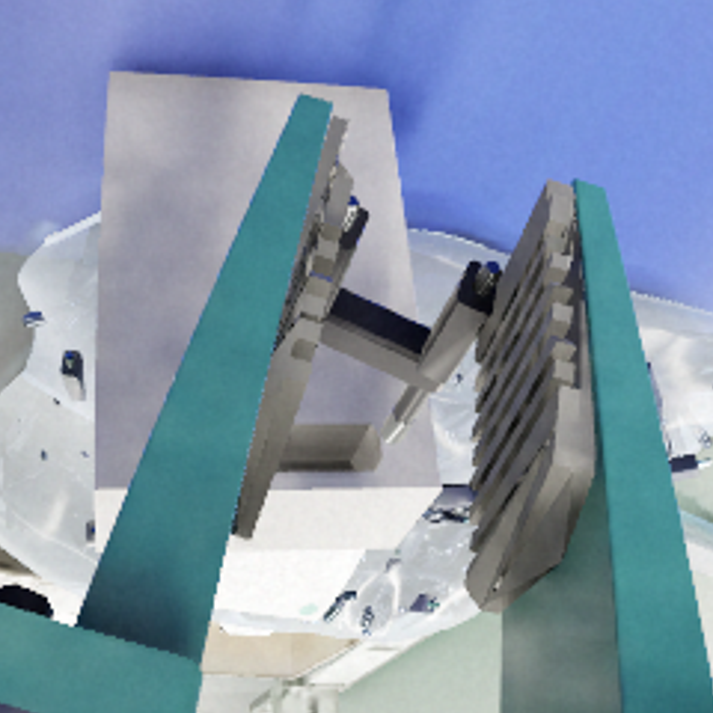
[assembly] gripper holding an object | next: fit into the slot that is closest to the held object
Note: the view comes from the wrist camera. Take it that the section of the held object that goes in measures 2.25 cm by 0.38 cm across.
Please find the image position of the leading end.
(335, 412)
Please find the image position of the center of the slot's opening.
(303, 447)
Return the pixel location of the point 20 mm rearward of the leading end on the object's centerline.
(365, 351)
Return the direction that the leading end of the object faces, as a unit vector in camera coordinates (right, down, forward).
[-0.27, 0.54, 0.80]
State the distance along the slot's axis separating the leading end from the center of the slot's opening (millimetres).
16
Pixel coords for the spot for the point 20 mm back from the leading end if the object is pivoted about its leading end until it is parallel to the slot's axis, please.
(363, 353)
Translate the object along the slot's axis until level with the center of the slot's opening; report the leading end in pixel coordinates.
(317, 451)
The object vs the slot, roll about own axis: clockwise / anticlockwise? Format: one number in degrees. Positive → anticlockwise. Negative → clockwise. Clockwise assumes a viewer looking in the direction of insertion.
-27
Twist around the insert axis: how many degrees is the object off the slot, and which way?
27°, clockwise
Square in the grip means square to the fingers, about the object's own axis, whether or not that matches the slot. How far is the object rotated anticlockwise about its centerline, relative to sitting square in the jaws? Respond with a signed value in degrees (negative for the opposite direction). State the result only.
-11
